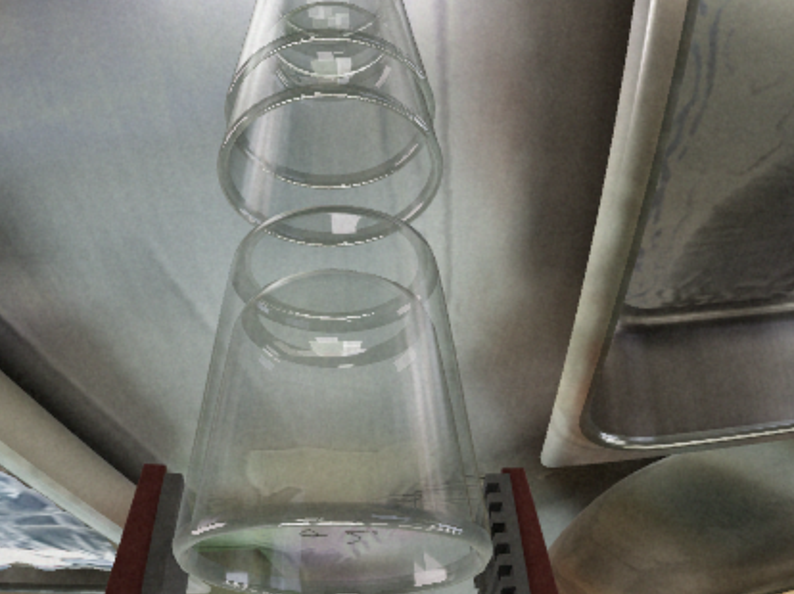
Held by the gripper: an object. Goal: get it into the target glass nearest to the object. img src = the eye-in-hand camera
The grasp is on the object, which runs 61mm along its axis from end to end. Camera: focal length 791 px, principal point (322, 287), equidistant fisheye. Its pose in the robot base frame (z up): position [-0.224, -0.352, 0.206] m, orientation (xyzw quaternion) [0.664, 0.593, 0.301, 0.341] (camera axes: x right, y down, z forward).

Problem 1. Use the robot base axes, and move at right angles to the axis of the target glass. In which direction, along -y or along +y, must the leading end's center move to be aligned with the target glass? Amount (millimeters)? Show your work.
Move right ≈ -0.8 mm, along [0.10, 0.99, 0.00]
Move to the far side ≈ 6.9 mm, along [0.99, -0.10, 0.00]
y: -0.8 × 0.99 + 6.9 × -0.1 = -1.5 mm
Final answer: -y, 1.5 mm
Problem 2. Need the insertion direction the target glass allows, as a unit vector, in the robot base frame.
[0.00, 0.00, -1.00]
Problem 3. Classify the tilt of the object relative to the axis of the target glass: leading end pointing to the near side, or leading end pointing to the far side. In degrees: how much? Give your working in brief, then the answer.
Leading end at (334, 266)
50 mm back along its center line: (333, 510)
If it were straight, that would be at (335, 508)
The difference has a component of 2.0 px to the far side
At about 2.02 px/mm, that's 2.0 / 2.02 = 1.0 mm
Its rear end leans asin(1.0 / 50) = 1° that way, so its leading end points to the near side
Final answer: Near side, 1°
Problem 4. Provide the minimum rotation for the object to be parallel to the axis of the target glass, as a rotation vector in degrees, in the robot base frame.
[0, -1, 0]
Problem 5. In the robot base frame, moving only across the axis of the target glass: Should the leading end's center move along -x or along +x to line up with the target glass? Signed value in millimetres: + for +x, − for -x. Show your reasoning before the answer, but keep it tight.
Move right ≈ -0.8 mm, along [0.10, 0.99, 0.00]
Move to the far side ≈ 6.9 mm, along [0.99, -0.10, 0.00]
x: -0.8 × 0.1 + 6.9 × 0.99 = 6.8 mm
Final answer: 6.8
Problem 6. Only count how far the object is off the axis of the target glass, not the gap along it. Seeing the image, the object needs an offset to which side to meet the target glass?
The left
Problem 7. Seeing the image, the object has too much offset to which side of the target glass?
The right
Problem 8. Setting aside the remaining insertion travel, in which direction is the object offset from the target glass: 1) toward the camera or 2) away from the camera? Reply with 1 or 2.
1
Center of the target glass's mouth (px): (330, 178)
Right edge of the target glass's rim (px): (434, 178)
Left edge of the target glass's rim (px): (225, 179)
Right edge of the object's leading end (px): (434, 266)
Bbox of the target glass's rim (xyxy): [226, 98, 434, 243]
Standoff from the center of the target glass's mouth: 30.7 mm
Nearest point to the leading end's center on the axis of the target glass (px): (330, 286)
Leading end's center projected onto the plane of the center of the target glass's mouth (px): (333, 156)
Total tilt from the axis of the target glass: 1°
